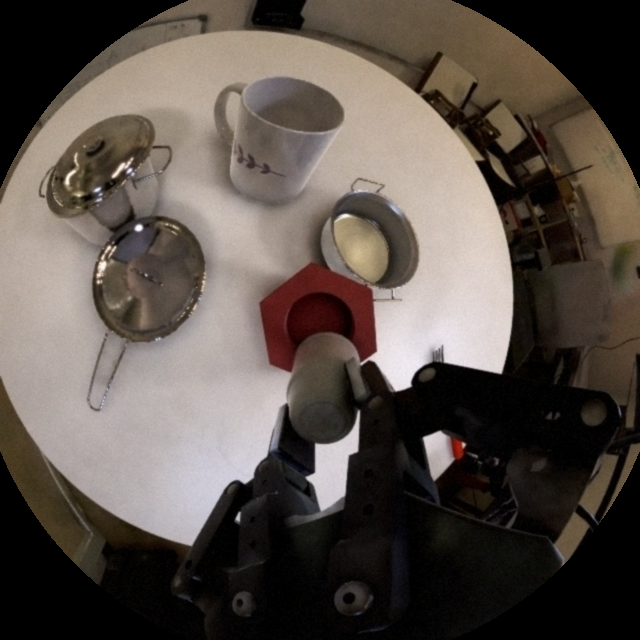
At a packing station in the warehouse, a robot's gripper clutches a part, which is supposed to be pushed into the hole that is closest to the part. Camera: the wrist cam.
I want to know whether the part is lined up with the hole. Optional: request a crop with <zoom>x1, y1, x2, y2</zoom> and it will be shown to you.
<zoom>220, 240, 440, 460</zoom>
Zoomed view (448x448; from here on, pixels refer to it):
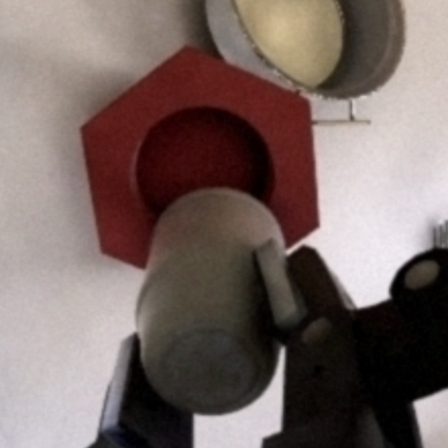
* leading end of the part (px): [217, 251]
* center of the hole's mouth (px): [202, 179]
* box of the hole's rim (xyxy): [130, 106, 274, 247]
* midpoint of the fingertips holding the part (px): [217, 311]
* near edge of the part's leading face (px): [211, 186]
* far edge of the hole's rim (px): [209, 247]
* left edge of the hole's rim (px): [130, 185]
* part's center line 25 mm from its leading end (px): [215, 280]
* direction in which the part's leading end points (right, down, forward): [0.05, -0.16, 0.99]
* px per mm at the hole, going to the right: 3.0
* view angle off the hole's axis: 12°

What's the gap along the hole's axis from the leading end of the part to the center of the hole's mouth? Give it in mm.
Can't tell exactly when looking along the axis: about 0 to 12 mm. A side view would settle it.
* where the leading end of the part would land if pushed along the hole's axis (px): [216, 245]

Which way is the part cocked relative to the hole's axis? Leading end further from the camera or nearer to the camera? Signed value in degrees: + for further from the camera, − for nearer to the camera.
1

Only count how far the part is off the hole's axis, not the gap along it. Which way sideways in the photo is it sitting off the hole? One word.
right

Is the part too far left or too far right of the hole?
right

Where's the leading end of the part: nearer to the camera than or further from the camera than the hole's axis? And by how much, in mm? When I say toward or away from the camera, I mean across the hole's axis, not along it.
further, 24.1 mm

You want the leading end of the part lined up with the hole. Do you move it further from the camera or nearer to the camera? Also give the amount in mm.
nearer, 24.1 mm

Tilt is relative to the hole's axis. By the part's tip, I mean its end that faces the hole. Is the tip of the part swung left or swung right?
It's swung right.

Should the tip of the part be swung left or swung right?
It should be swung left.
